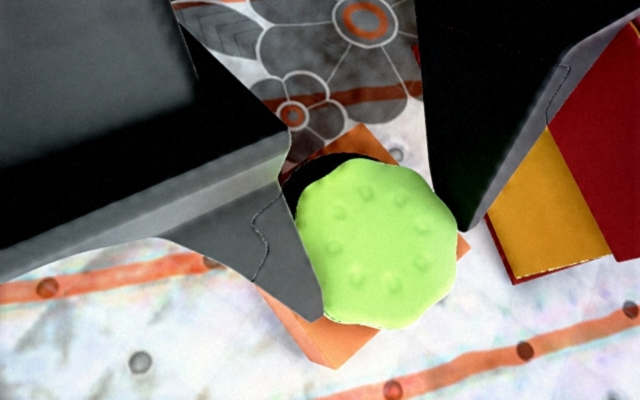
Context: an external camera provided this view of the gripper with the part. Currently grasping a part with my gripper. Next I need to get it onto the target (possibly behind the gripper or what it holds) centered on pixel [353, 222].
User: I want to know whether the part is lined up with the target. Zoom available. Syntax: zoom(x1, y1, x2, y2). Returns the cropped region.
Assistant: zoom(190, 70, 520, 400)
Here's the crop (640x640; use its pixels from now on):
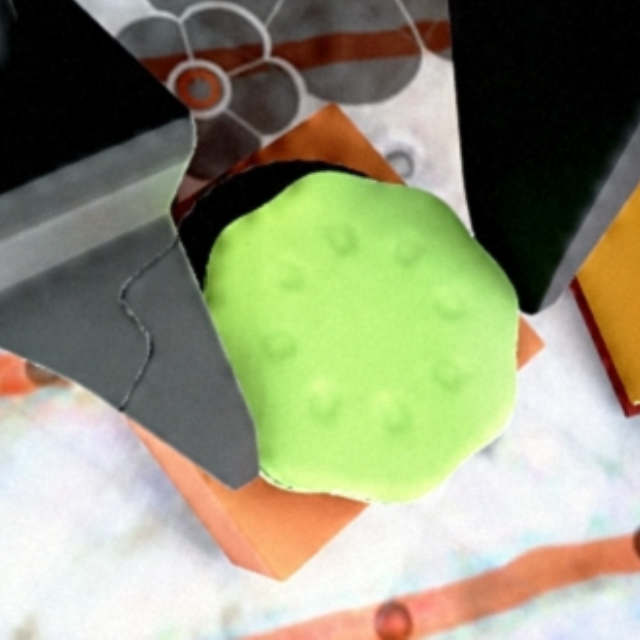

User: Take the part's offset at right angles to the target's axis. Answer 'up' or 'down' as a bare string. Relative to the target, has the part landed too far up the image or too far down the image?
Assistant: down

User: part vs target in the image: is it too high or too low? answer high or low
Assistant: low

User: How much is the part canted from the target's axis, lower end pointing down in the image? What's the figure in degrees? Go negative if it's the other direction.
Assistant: -1.1
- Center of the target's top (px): [316, 295]
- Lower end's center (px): [348, 338]
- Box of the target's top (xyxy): [160, 157, 463, 454]
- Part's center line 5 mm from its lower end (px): [357, 331]
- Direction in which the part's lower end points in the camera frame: [-0.16, 0.32, 0.94]
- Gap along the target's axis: 2.3 mm
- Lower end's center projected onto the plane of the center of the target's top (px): [344, 342]
